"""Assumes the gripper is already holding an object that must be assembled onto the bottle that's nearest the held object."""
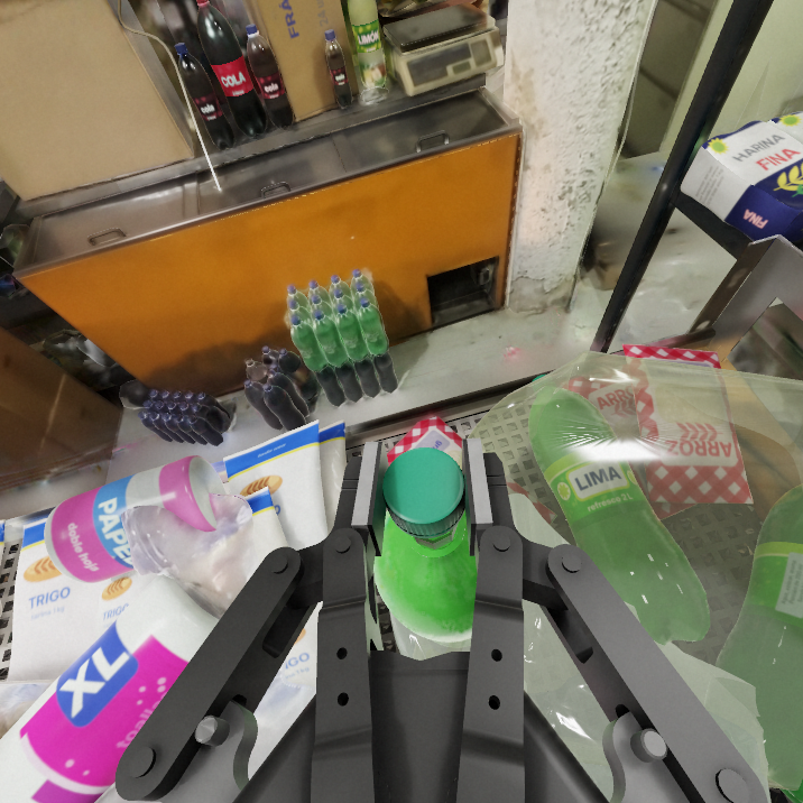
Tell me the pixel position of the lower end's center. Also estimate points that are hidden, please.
(426, 498)

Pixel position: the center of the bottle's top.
(431, 517)

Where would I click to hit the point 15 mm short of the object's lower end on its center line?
(423, 484)

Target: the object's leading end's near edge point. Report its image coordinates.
(437, 537)

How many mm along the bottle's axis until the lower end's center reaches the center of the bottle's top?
45.8 mm

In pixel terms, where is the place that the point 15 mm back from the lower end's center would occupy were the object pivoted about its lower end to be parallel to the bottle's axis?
(422, 484)

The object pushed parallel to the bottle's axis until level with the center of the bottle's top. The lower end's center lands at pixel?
(435, 530)

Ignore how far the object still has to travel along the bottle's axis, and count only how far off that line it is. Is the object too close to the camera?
Yes.

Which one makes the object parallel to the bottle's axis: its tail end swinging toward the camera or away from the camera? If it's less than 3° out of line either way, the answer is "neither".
neither
